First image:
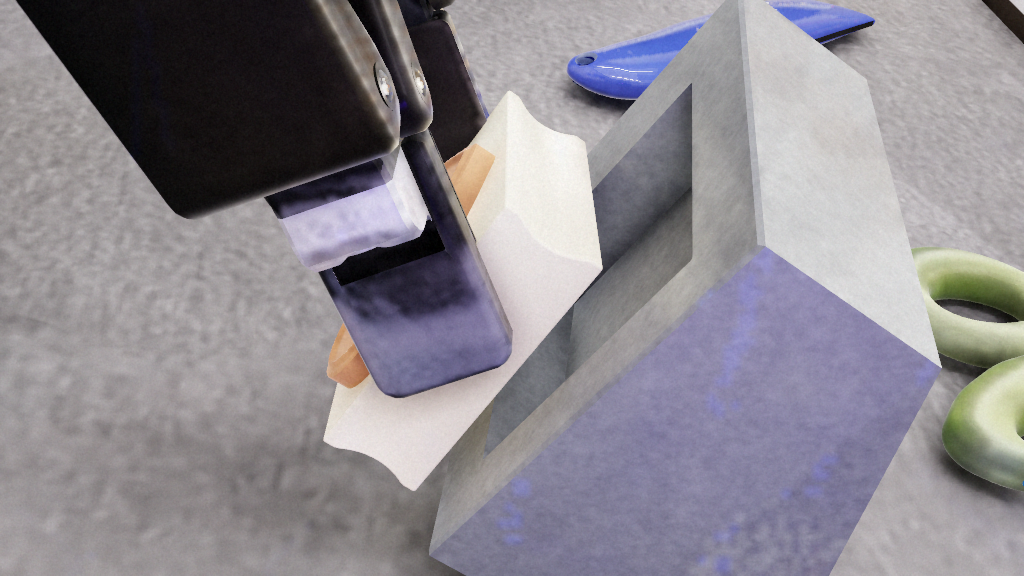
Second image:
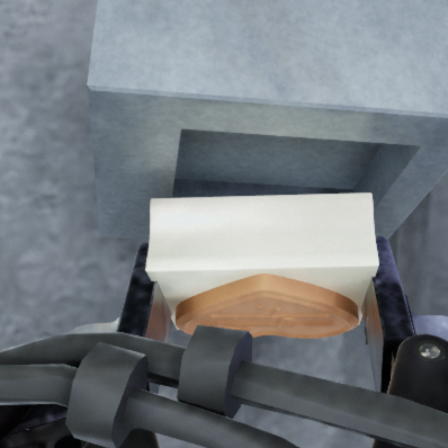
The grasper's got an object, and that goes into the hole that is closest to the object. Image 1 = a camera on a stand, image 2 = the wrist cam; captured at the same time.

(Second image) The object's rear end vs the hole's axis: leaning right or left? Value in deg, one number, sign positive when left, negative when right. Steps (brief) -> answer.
Leading end at [264, 235]
20 mm back along its center line: [265, 311]
If it were straight, that would be at [264, 311]
The difference has a component of 0.4 px right
At about 4.04 px/mm, that's 0.4 / 4.04 = 0.1 mm
Its rear end leans asin(0.1 / 20) = 0° that way
Final answer: 0

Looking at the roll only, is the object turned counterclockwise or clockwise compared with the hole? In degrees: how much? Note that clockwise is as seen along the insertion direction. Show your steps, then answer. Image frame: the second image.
Across its leading end, its midline runs from [166, 237] to [362, 232]
Matched to the hole, that would run from [165, 230] to [359, 239]
So it's rolled about 11° counterclockwise
Final answer: counterclockwise, 11°

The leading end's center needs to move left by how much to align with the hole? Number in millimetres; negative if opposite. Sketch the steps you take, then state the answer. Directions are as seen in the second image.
Leading end at [264, 235], hole at [281, 188]
Gap along the axis ≈ 5.4 mm
Pushed straight in, it lands at [263, 216]
Its miss has a component of 18.3 px left
Scale that way ≈ 3.94 px/mm
Offset = 18.3 / 3.94 = 4.6 mm
Final answer: -4.6

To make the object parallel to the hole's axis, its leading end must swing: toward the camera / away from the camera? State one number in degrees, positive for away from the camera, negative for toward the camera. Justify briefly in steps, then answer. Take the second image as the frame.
If it were straight, the object would be seen about 69° from end-on
It's seen about 69° from end-on
Its rear end leans 69 - 69 = 0°
Final answer: 0

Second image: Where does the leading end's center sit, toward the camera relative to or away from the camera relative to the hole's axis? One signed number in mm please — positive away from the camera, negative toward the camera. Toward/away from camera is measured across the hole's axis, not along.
+17.0

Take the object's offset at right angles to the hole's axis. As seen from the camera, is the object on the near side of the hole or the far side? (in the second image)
far
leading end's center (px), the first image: [505, 306]
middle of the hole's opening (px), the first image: [590, 265]
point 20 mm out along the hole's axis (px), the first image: [492, 200]
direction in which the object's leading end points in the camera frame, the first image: [0.81, 0.51, 0.27]
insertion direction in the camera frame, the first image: [0.82, 0.51, 0.27]
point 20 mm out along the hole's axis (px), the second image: [283, 267]
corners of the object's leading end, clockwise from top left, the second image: [150, 197], [372, 191], [354, 265], [179, 269]
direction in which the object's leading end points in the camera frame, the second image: [-0.01, -0.87, 0.48]
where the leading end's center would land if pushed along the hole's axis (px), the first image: [530, 322]
